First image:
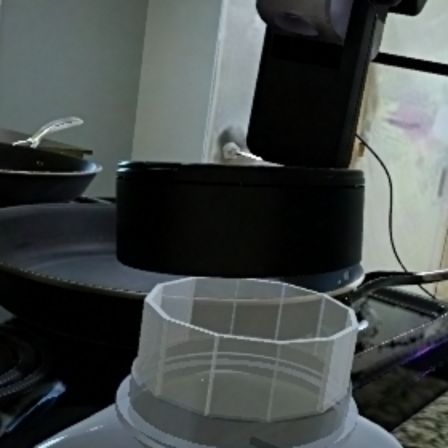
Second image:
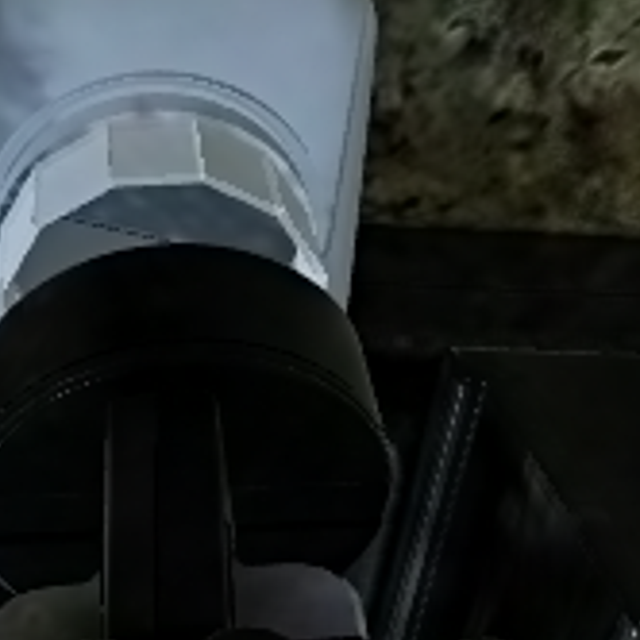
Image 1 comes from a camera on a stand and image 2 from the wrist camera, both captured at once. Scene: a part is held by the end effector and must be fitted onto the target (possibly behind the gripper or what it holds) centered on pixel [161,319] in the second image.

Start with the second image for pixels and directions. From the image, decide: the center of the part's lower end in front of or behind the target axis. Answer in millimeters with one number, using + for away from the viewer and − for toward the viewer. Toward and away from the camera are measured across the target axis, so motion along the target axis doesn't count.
5.0

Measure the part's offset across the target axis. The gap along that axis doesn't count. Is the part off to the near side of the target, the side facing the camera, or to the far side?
far

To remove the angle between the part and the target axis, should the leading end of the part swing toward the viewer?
No

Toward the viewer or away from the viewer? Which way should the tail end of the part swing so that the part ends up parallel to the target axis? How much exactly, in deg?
Toward, 8°
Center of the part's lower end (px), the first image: (244, 257)
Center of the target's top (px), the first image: (256, 305)
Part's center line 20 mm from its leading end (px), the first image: (245, 172)
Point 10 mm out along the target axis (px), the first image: (262, 263)
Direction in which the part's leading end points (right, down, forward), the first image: [-0.04, 0.99, 0.12]
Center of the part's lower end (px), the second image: (168, 390)
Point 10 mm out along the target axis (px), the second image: (166, 361)
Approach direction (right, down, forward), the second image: [-0.06, -0.52, 0.85]
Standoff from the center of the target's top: 10.3 mm
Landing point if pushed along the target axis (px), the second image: (163, 346)
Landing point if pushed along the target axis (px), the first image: (238, 299)
